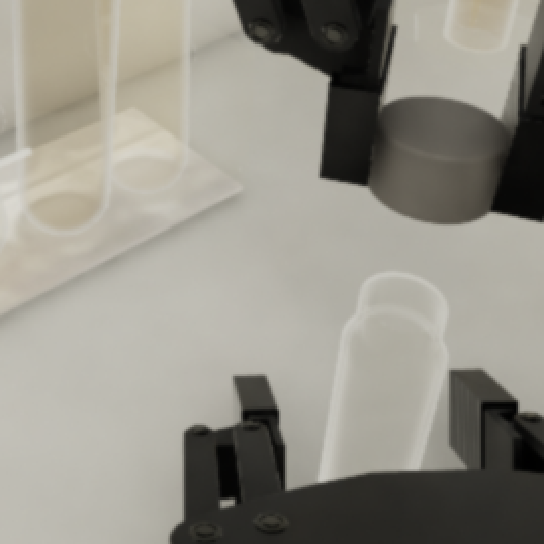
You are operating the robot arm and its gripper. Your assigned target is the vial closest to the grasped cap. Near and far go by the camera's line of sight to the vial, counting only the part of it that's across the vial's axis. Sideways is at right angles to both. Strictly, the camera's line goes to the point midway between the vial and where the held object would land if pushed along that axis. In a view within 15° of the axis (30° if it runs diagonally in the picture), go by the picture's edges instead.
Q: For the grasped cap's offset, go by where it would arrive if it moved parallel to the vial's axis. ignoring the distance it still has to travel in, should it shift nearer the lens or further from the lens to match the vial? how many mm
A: further from the lens, 5.7 mm
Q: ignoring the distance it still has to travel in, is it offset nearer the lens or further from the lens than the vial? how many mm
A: nearer the lens, 5.7 mm
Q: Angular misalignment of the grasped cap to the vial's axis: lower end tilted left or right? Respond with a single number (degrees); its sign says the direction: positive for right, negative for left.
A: 0
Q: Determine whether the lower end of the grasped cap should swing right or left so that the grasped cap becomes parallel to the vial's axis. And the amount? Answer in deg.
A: 0°
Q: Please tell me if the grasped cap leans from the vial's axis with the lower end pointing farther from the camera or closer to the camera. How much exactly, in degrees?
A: 5° closer
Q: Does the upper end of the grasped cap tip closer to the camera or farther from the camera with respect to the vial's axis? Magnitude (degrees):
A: 5° farther
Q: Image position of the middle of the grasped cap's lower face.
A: (429, 189)
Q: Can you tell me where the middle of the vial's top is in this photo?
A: (404, 296)
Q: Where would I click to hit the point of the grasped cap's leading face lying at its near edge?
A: (422, 224)
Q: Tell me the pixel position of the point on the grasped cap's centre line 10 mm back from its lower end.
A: (441, 136)
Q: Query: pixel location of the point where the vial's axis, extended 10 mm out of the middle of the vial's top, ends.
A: (412, 256)
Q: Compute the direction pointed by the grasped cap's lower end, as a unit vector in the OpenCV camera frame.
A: [-0.04, 0.88, 0.47]
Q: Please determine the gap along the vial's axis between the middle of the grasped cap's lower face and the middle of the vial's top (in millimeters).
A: 29.6
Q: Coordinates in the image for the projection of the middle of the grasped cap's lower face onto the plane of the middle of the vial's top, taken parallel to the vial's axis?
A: (402, 318)
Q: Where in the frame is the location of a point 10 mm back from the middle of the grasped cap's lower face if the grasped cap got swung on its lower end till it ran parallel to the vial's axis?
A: (440, 139)
